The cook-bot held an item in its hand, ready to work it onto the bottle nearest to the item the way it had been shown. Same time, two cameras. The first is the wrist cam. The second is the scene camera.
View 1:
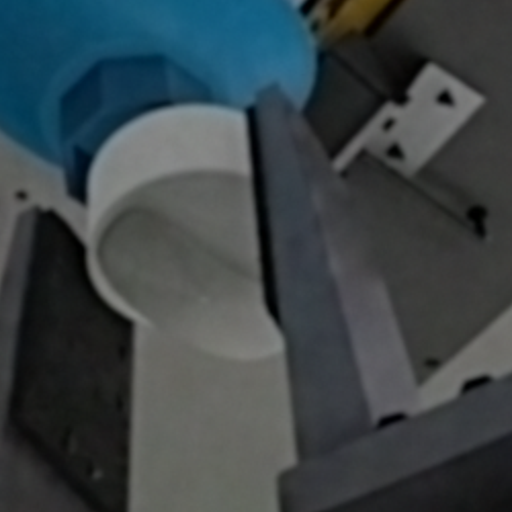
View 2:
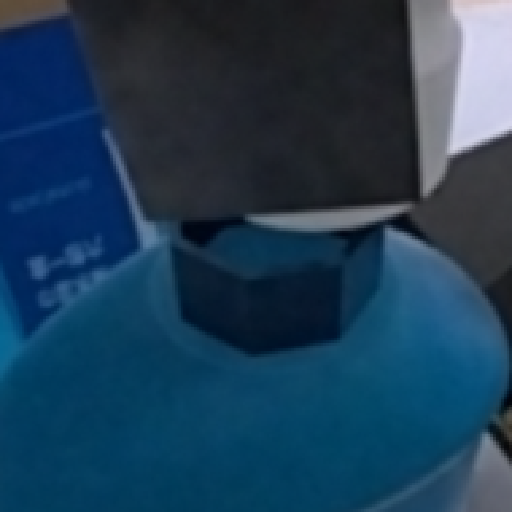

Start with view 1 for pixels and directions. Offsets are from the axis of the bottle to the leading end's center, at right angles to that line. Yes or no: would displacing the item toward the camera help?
Yes

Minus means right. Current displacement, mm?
-7.3 mm

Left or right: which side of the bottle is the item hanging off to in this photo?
right

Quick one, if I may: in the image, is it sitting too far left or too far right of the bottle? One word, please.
right
